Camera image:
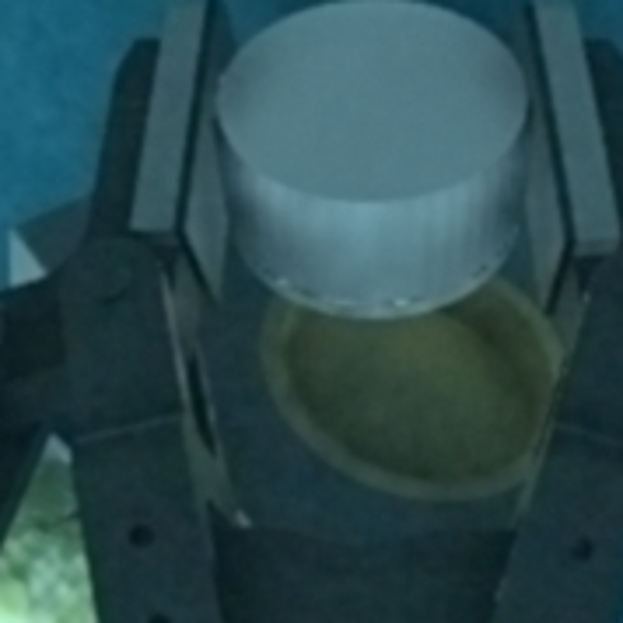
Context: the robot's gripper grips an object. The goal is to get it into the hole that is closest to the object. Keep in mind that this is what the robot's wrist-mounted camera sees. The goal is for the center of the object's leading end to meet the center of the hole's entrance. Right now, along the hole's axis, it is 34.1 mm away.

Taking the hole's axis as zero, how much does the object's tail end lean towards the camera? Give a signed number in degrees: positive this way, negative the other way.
+7

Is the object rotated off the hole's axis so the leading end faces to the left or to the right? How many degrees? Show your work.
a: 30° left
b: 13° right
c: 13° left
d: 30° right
Leading end at [375, 202]
20 mm back along its center line: [372, 95]
If it were straight, that would be at [410, 92]
The difference has a component of 34.2 px to the left
At about 7.81 px/mm, that's 34.2 / 7.81 = 4.4 mm
Its tail end leans asin(4.4 / 20) = 13° that way, so its leading end points to the right
Answer: b

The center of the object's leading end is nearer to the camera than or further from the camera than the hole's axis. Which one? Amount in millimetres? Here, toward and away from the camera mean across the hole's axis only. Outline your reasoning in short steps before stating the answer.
Leading end at [375, 202], hole at [421, 359]
Gap along the axis ≈ 34.1 mm
Pushed straight in, it lands at [328, 349]
Its miss has a component of 24.2 px nearer to the camera
Scale that way ≈ 4.61 px/mm
Offset = 24.2 / 4.61 = 5.2 mm
Answer: nearer, 5.2 mm
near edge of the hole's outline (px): [383, 470]
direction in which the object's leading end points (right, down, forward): [0.04, 0.66, 0.75]
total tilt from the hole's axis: 15°
